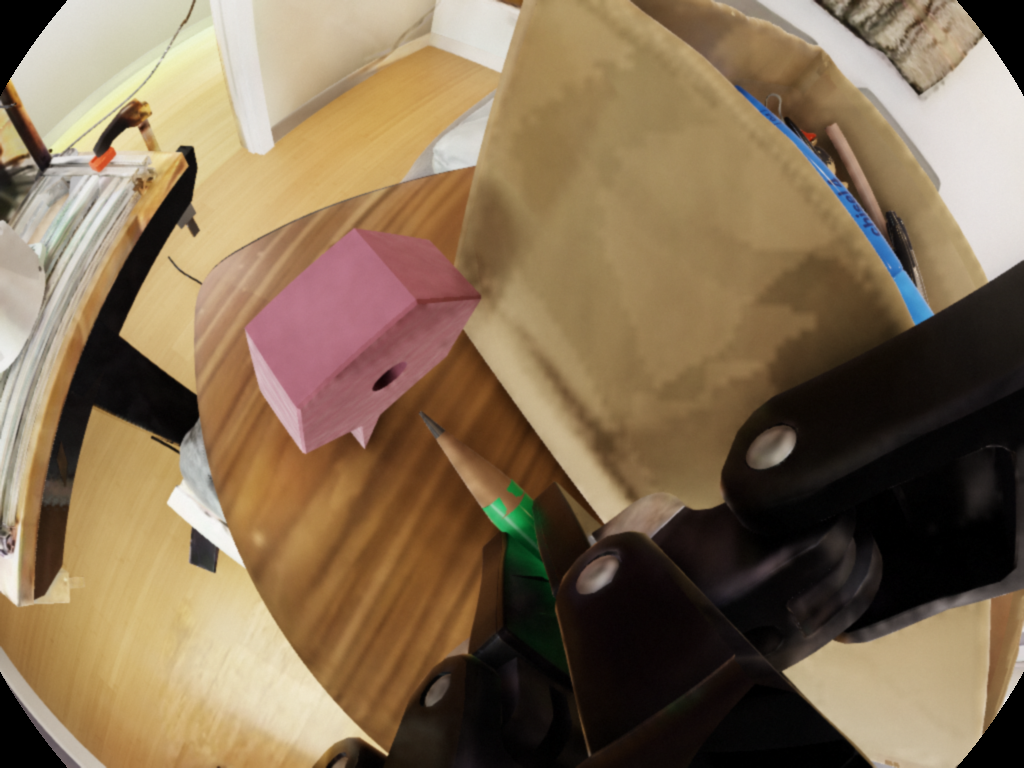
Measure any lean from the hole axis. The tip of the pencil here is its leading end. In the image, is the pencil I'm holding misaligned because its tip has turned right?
No
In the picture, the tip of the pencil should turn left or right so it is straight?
right
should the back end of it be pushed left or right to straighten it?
left
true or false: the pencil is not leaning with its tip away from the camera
true
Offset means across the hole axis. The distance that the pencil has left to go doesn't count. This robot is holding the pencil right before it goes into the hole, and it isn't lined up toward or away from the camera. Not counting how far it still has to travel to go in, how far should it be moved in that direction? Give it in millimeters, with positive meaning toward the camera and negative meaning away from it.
+2 mm
